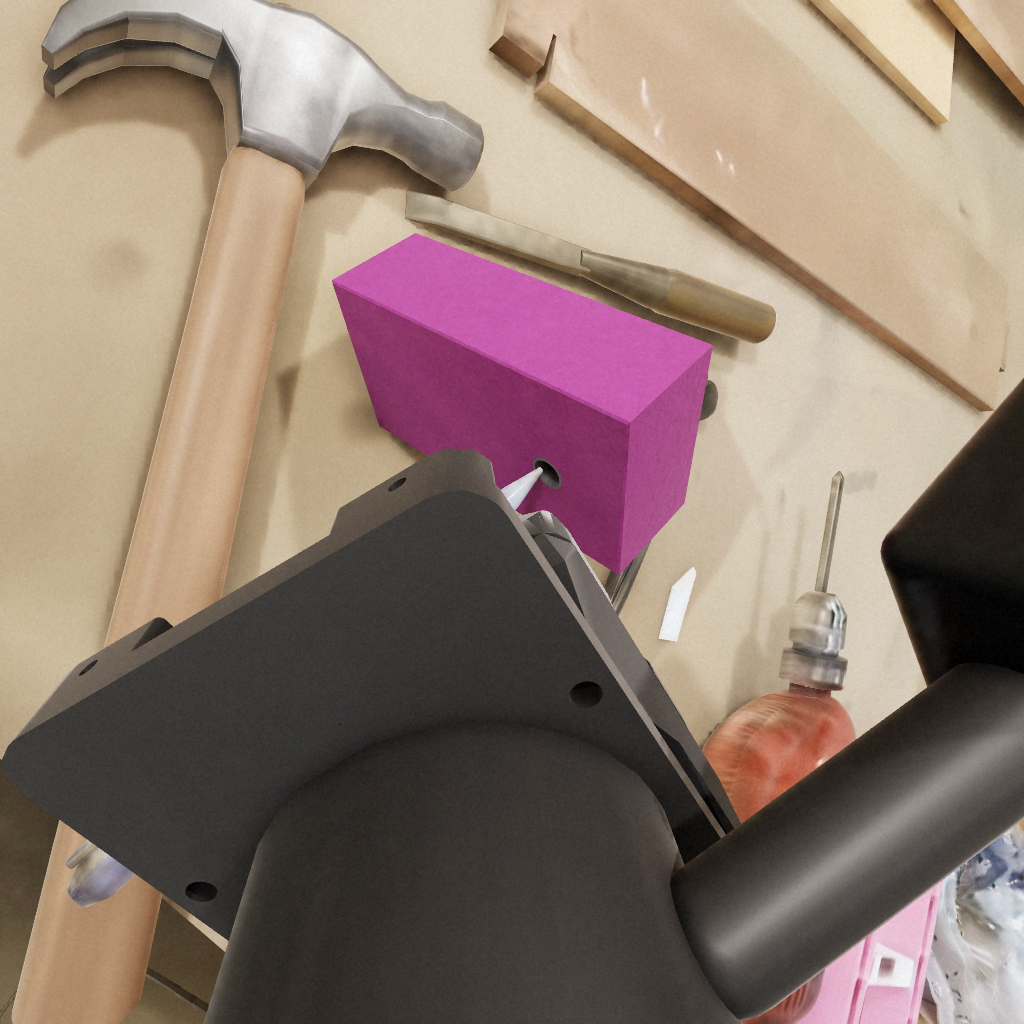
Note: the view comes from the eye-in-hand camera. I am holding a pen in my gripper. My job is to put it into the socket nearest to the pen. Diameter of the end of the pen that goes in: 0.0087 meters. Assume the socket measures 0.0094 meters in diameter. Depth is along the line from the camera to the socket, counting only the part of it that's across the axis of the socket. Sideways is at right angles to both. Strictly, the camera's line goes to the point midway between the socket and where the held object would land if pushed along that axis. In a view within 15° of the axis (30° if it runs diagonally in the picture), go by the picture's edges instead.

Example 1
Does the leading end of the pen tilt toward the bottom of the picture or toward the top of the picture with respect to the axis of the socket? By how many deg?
1° up
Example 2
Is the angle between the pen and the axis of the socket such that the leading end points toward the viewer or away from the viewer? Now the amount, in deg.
5° toward
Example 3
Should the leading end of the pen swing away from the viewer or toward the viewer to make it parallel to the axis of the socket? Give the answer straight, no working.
Away
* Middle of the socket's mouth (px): (547, 473)
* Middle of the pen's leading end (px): (541, 469)
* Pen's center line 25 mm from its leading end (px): (482, 523)
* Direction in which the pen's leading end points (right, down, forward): [0.68, -0.64, 0.36]
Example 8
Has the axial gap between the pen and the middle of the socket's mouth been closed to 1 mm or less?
Yes
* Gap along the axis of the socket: 0.4 mm
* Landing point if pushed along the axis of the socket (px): (541, 468)
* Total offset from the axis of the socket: 2.1 mm
